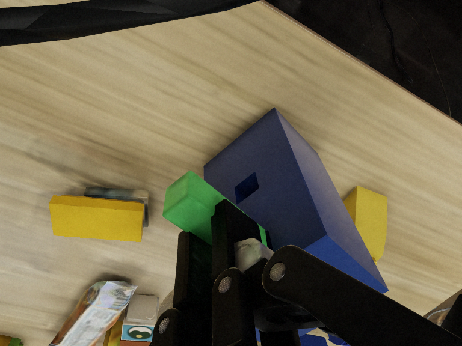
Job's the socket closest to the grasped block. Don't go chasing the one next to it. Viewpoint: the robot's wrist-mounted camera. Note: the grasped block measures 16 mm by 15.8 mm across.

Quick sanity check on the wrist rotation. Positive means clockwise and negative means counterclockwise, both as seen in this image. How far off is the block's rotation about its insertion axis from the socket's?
4.8°

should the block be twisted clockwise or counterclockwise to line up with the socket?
counterclockwise

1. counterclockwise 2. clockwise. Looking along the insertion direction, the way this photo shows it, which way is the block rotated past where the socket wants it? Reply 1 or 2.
2

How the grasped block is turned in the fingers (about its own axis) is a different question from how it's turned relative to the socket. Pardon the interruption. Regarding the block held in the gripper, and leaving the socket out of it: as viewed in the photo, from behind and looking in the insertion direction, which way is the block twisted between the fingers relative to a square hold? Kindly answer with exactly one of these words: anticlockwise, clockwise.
clockwise

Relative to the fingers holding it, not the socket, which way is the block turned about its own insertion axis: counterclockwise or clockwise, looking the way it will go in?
Clockwise
